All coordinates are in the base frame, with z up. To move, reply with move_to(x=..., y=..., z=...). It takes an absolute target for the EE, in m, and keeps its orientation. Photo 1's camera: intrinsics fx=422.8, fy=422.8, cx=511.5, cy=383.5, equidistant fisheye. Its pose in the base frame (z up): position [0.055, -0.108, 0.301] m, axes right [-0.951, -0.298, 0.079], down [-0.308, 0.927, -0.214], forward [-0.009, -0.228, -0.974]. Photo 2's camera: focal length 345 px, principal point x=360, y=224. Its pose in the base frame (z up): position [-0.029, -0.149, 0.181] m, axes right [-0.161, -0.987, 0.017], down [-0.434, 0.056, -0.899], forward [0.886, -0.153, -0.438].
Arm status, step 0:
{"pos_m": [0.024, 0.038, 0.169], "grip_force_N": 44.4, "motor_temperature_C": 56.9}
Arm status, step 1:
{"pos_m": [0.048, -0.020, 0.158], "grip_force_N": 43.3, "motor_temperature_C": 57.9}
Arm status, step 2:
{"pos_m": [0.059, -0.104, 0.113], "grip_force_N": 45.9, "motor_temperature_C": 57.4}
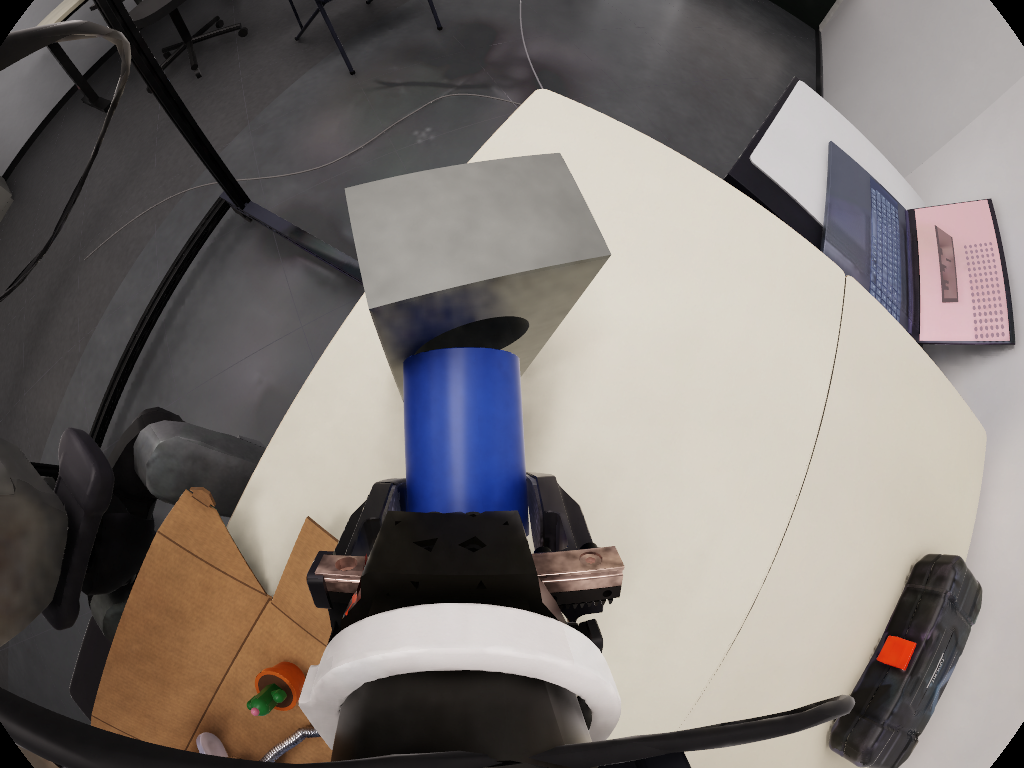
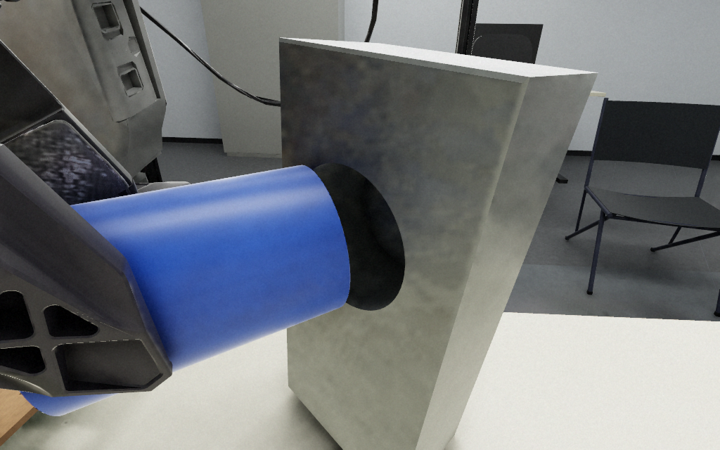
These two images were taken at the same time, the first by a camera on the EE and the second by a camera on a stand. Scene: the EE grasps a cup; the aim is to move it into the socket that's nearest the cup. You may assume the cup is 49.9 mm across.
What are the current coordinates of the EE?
[0.059, -0.104, 0.113]
